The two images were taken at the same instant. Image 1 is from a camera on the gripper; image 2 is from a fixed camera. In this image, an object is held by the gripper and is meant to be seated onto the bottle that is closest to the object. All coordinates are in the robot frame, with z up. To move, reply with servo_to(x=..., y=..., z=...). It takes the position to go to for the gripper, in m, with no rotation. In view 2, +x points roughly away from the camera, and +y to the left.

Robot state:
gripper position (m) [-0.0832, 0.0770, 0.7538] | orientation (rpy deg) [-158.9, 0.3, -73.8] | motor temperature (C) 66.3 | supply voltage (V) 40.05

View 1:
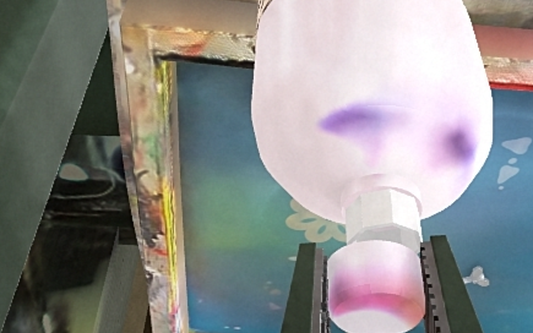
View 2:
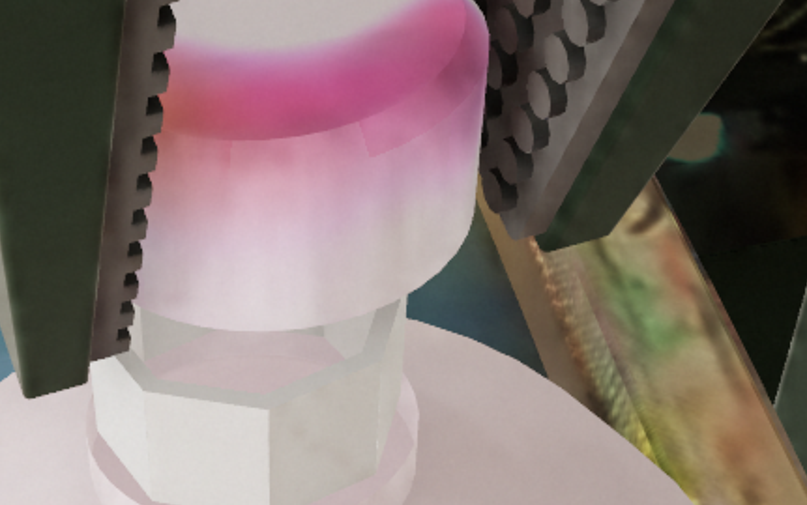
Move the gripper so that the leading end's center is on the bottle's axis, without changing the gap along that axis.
servo_to(x=-0.0889, y=0.0790, z=0.7538)
